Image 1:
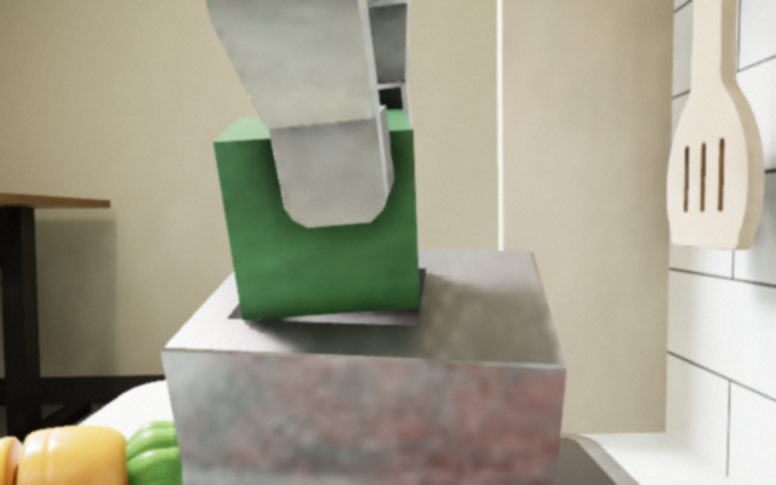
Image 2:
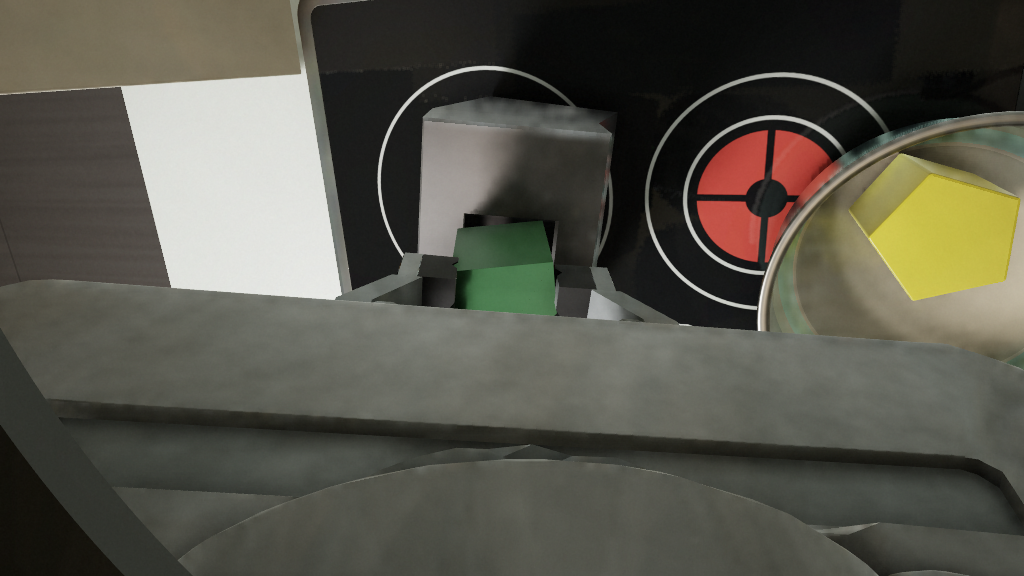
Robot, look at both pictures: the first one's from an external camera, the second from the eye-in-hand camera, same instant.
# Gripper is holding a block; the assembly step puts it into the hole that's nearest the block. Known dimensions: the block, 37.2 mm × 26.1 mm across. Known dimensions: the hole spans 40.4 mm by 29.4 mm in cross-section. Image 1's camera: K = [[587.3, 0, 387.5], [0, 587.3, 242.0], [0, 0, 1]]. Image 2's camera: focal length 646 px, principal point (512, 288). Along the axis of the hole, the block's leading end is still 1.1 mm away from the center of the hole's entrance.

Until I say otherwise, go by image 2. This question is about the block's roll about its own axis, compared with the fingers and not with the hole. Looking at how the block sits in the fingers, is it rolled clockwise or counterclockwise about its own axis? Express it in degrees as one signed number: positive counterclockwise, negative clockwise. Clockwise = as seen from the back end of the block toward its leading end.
10
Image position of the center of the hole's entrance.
(505, 278)
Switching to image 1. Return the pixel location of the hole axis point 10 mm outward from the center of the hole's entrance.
(332, 251)
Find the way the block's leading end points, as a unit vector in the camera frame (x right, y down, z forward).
[0.05, 0.93, 0.37]
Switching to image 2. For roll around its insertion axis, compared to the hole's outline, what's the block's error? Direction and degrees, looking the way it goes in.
Counterclockwise 10°
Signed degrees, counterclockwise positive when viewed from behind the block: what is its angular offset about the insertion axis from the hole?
+10
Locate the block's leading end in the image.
(505, 280)
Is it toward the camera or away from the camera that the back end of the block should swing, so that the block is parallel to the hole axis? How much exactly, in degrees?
Toward, 1 degree
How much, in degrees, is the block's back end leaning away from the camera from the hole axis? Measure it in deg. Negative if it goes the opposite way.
1
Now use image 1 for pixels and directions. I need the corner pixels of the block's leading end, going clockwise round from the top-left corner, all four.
(260, 269), (409, 259), (420, 307), (242, 320)
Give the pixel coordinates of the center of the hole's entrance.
(334, 291)
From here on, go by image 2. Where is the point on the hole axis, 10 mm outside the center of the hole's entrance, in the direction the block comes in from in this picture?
(506, 289)
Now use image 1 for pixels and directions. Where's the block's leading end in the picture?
(333, 287)
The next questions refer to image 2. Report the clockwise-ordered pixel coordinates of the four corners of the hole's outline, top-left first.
(463, 213), (558, 221), (545, 339), (456, 332)
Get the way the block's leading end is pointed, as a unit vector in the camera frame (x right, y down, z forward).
[-0.03, -0.38, 0.93]
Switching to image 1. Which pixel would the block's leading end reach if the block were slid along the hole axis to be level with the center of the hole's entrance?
(333, 291)
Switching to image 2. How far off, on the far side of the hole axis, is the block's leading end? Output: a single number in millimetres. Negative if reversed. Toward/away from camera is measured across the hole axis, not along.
0.2
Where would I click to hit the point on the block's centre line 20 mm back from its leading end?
(506, 306)
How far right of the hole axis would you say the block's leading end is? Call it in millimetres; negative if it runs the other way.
-0.1
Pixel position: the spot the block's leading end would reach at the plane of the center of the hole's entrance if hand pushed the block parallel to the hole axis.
(505, 279)
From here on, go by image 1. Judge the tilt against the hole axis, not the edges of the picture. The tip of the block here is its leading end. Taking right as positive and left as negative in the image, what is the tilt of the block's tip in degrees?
2°
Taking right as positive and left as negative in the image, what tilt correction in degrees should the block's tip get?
-2°
